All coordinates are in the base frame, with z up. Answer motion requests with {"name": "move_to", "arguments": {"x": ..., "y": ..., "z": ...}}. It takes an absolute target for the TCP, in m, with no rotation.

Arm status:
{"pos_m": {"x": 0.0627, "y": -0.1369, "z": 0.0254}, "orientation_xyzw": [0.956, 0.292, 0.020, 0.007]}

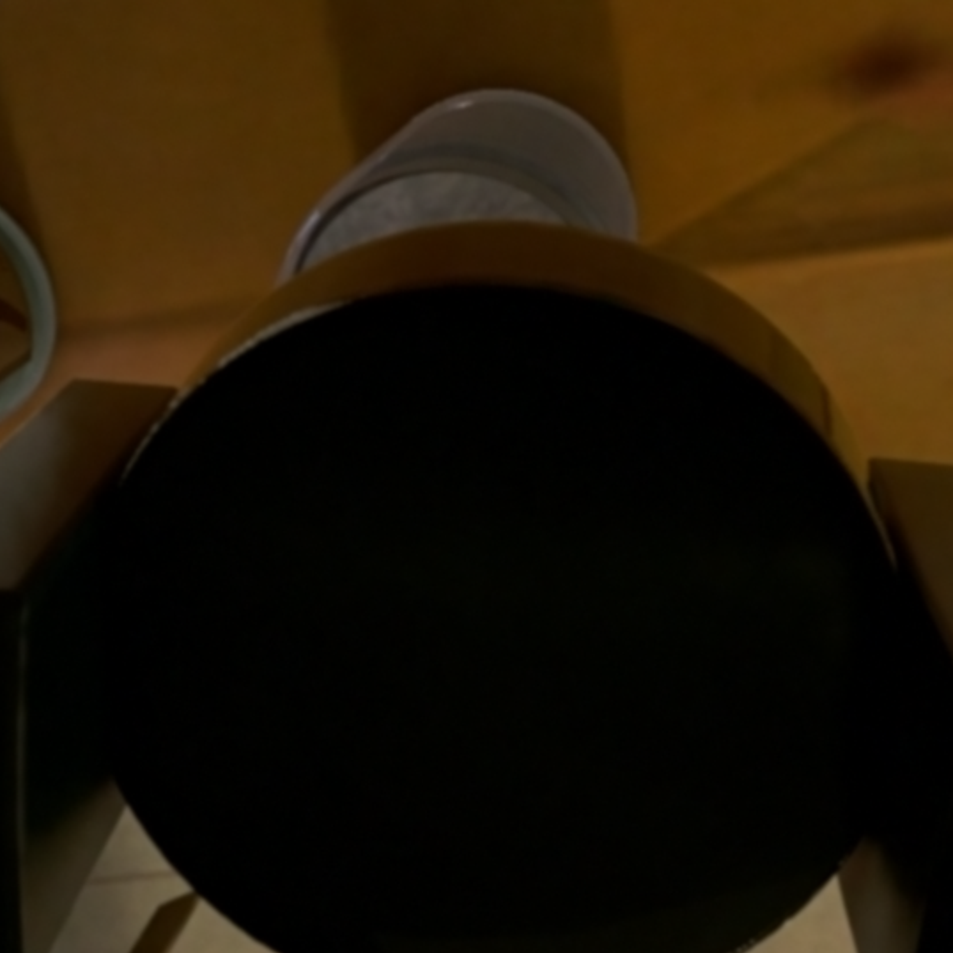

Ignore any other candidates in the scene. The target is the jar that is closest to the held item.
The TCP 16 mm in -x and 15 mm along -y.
{"name": "move_to", "arguments": {"x": 0.0467, "y": -0.1519, "z": 0.0254}}
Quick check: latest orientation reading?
[0.956, 0.292, 0.020, 0.007]
